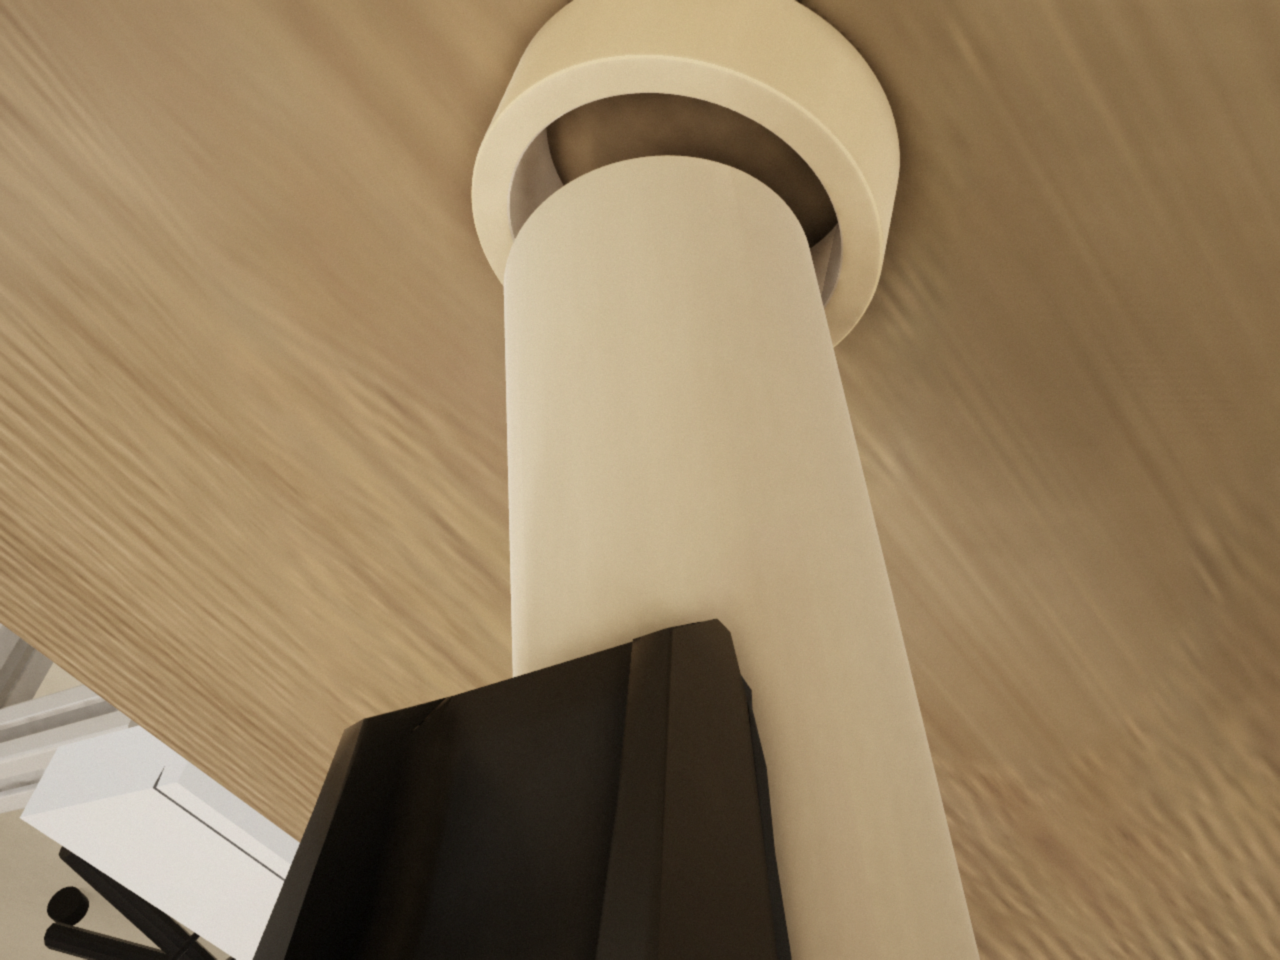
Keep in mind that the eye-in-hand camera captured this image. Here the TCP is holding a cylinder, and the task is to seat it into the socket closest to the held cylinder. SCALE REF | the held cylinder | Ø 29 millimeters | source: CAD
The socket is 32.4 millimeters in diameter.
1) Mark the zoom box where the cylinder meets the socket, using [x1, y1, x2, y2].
[300, 0, 1050, 750]
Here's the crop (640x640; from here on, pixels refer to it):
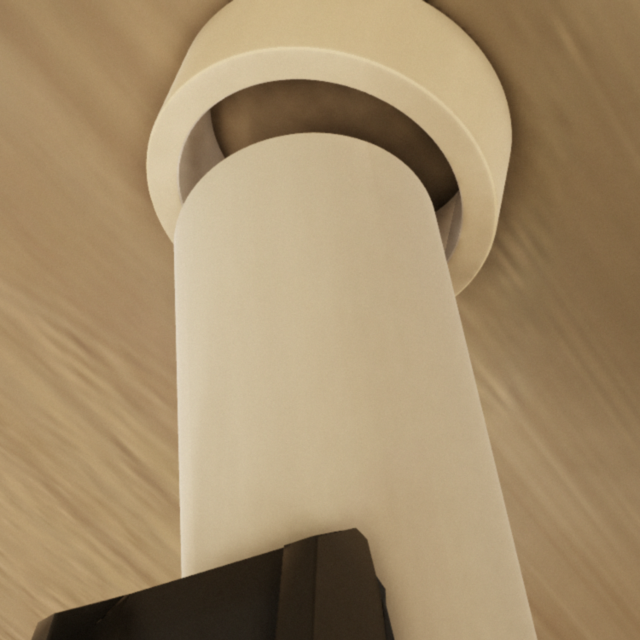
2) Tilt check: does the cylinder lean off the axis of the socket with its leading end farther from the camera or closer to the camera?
Farther
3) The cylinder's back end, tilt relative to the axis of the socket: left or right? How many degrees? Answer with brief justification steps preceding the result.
Leading end at (305, 241)
30 mm back along its center line: (331, 442)
If it were straight, that would be at (240, 446)
The difference has a component of 85.5 px right
At about 10.48 px/mm, that's 85.5 / 10.48 = 8.2 mm
Its back end leans asin(8.2 / 30) = 16° that way, so its leading end points left
Final answer: Right, 16°
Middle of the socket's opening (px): (317, 204)
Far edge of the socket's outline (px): (286, 300)
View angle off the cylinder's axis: 40°
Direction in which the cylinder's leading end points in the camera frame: [-0.07, -0.72, 0.69]
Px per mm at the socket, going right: 8.8
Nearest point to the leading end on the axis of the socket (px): (305, 241)
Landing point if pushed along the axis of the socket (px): (317, 204)
